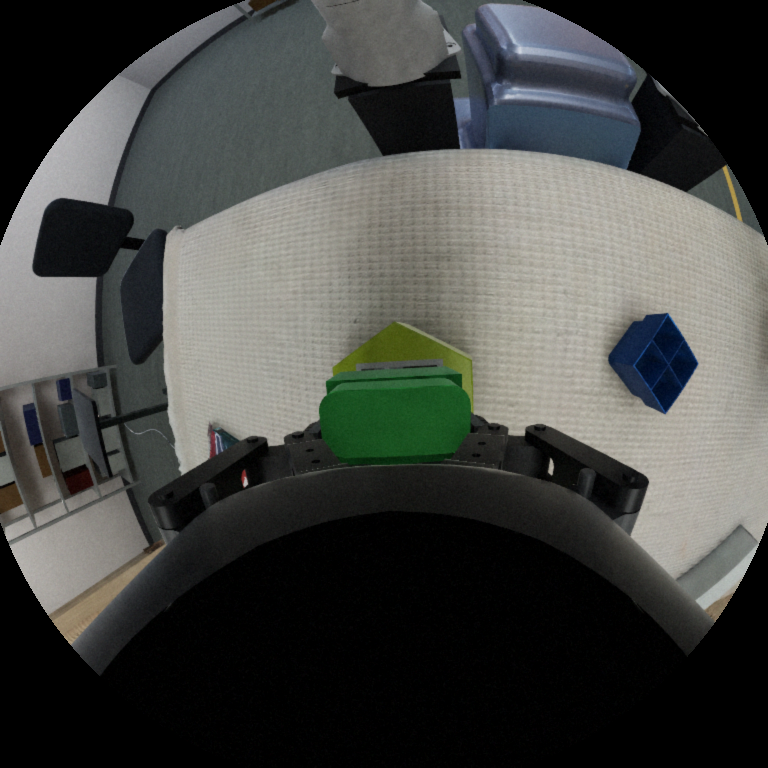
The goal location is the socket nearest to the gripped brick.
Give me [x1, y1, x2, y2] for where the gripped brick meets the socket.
[280, 280, 530, 530]
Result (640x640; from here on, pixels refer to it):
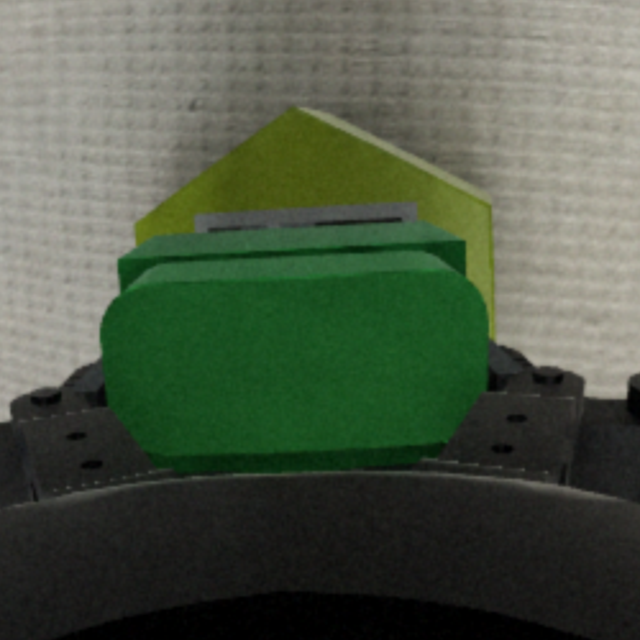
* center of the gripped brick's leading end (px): x=296, y=360
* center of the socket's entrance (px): x=308, y=320
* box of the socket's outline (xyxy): [207, 217, 410, 414]
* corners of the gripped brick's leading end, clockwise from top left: x=153, y=234, x=426, y=220, x=427, y=472, x=176, y=484
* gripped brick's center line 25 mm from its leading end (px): x=298, y=396
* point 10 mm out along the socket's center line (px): x=301, y=328
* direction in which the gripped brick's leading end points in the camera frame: [0.03, -0.16, 0.99]
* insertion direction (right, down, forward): [0.29, -0.16, 0.94]
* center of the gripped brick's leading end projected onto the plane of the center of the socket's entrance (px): x=349, y=300

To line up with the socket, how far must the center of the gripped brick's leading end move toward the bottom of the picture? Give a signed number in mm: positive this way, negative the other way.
7.8

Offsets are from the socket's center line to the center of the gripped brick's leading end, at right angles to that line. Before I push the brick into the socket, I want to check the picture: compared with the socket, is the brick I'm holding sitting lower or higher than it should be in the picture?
higher

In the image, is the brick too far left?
No

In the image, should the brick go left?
Yes

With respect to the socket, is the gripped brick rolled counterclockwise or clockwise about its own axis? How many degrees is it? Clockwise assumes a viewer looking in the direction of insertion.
1° clockwise

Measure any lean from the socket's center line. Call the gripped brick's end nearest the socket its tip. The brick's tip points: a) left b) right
a
